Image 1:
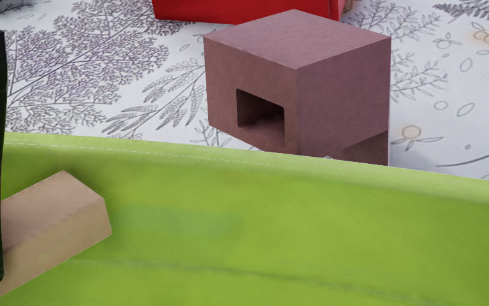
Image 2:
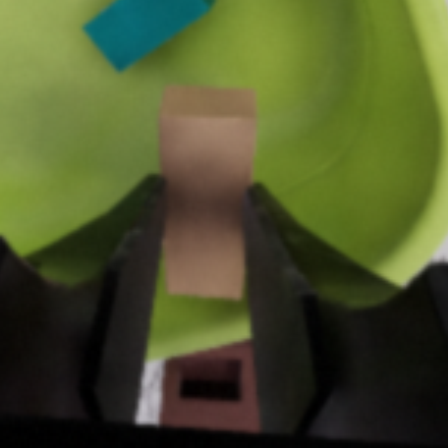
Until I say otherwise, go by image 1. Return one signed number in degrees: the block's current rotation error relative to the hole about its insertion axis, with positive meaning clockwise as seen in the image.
2
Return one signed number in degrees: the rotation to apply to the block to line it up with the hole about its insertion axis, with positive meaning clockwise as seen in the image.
-2
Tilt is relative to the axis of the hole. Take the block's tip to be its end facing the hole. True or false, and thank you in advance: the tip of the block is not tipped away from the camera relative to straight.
True
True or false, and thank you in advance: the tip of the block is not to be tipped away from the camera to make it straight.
False
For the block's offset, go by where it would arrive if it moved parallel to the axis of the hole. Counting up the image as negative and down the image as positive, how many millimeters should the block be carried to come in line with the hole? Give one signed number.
-6.1 mm
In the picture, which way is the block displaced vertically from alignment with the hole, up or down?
Down
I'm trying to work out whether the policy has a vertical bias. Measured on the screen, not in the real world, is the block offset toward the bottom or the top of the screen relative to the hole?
Bottom
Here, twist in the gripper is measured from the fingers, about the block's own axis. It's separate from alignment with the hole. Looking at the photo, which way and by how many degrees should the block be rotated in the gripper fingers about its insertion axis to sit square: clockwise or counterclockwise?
counterclockwise, 2°
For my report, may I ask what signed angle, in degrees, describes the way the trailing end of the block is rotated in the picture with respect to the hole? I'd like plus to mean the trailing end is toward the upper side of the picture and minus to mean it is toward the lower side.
-7°
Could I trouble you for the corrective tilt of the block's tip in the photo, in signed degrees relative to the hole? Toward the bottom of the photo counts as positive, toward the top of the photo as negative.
+7°
